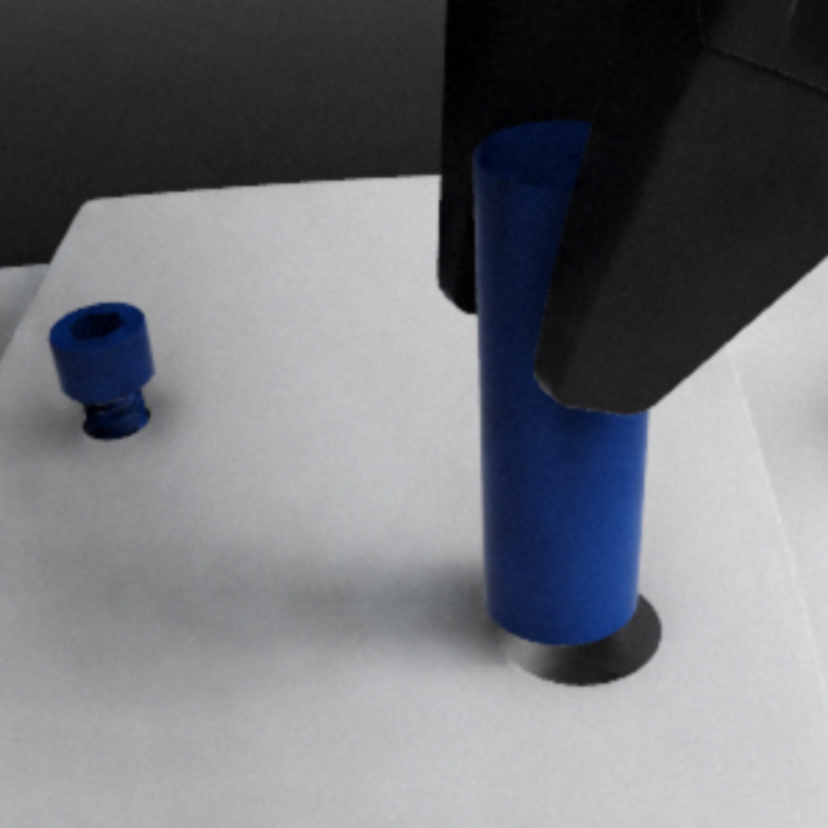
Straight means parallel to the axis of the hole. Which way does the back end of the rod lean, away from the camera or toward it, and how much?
Away from the camera, 2 degrees.

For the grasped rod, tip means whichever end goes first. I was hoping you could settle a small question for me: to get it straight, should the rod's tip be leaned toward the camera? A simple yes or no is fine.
No

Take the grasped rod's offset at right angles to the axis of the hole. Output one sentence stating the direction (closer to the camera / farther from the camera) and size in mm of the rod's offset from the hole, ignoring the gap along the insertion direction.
The rod is 1.9 mm farther from the camera.

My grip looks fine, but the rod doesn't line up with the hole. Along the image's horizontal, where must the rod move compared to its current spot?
To the right of it.
